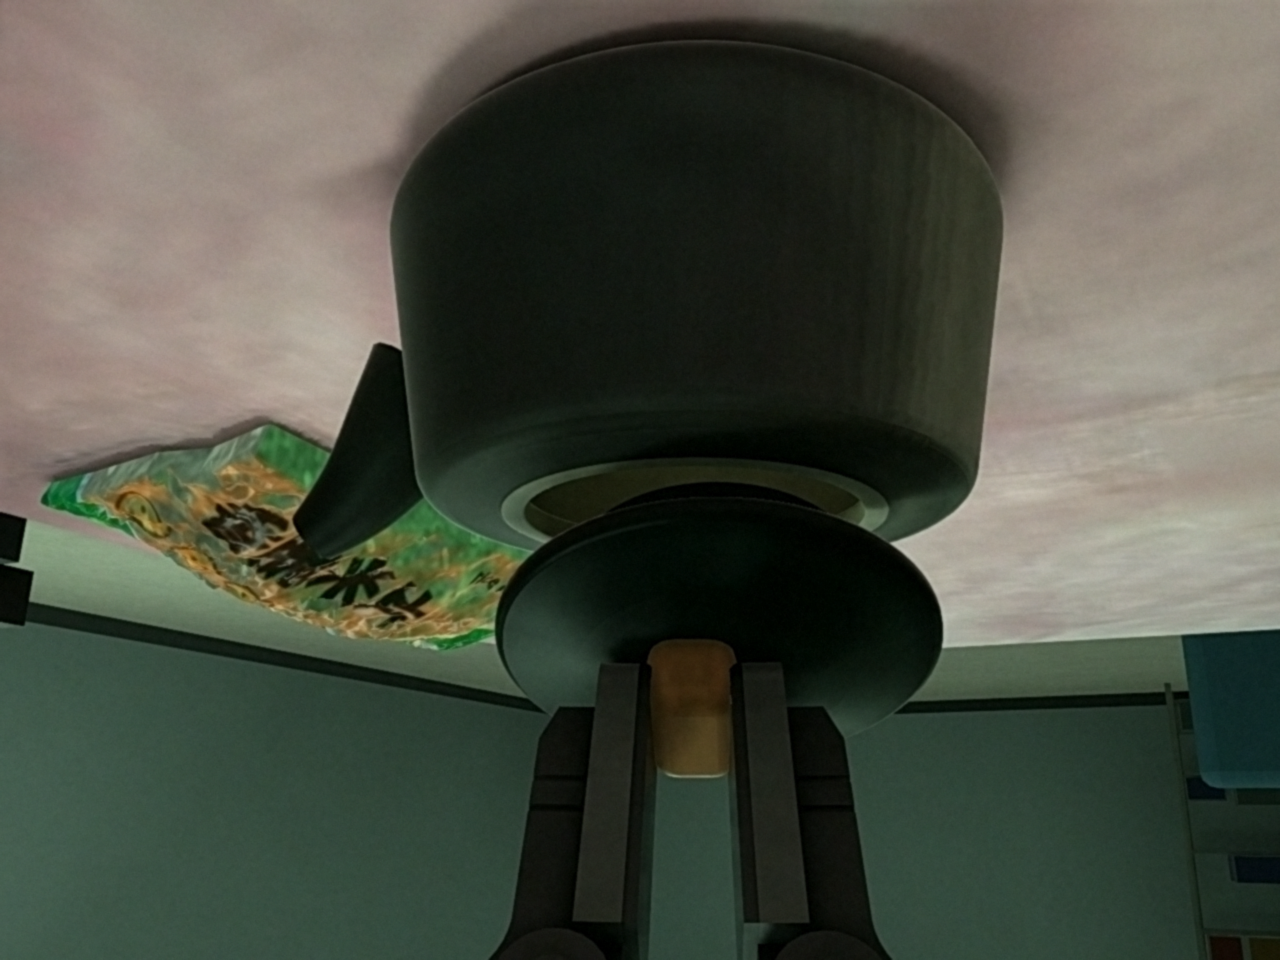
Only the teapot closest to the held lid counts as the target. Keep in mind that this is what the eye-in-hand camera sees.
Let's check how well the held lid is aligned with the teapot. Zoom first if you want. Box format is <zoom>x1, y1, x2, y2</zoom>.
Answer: <zoom>450, 180, 1160, 890</zoom>
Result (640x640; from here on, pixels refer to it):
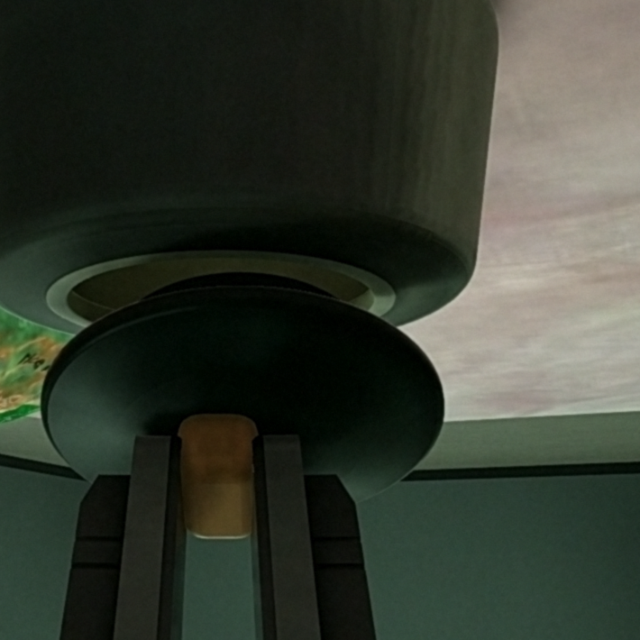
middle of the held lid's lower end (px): [239, 357]
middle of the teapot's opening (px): [219, 305]
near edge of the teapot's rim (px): [217, 258]
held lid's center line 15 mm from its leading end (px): [239, 438]
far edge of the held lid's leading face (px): [238, 429]
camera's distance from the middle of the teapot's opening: 17.2 cm
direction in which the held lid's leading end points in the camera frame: [0.04, -0.75, 0.66]
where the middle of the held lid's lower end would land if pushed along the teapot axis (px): [238, 289]
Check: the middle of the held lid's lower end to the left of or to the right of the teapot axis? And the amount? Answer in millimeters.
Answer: 3.3 mm right
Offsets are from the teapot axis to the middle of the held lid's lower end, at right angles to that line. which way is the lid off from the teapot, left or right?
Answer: right
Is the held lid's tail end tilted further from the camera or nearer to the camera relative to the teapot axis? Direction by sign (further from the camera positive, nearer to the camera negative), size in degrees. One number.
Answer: -24
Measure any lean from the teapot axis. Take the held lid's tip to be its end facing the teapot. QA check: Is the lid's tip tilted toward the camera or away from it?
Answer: The tip is tilted 24° away from the camera.
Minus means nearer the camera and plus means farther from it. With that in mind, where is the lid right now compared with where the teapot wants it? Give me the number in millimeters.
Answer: -9.9 mm
